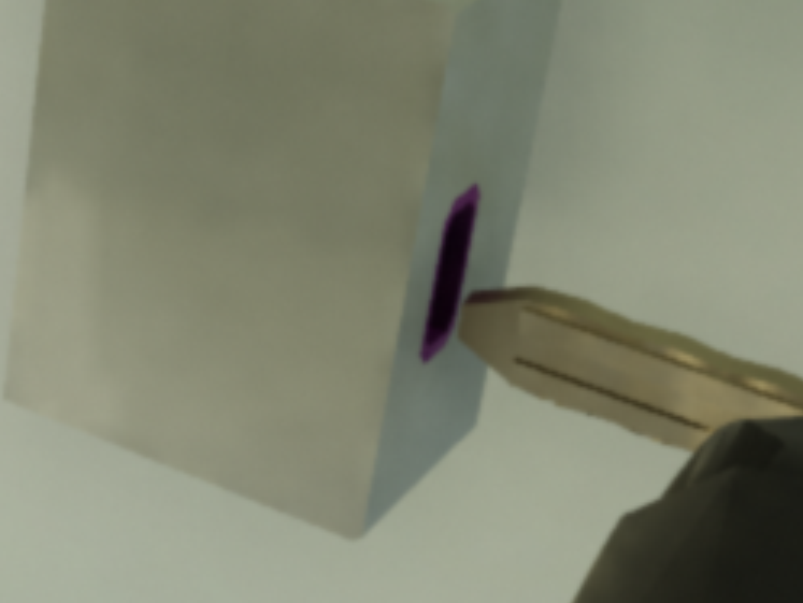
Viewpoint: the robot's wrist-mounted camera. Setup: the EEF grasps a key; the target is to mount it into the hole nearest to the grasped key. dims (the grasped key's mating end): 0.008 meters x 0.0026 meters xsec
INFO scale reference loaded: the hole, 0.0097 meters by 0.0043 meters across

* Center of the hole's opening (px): (450, 274)
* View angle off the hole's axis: 72°
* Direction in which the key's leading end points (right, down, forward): [-0.92, -0.34, 0.21]
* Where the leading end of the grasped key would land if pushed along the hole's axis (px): (447, 308)

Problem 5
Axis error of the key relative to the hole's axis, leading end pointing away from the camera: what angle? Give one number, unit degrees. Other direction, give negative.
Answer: -4

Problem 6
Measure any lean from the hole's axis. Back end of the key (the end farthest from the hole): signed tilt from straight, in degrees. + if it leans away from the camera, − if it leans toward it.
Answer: 4°

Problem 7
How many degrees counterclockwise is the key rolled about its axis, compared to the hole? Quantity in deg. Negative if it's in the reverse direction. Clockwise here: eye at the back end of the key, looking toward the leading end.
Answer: 12

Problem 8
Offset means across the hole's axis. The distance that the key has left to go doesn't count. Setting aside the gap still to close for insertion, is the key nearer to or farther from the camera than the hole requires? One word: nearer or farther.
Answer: farther

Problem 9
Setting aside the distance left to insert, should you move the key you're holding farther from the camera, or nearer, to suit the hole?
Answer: Nearer

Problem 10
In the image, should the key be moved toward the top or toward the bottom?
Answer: Top

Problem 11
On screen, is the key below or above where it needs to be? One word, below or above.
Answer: below
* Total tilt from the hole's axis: 4°
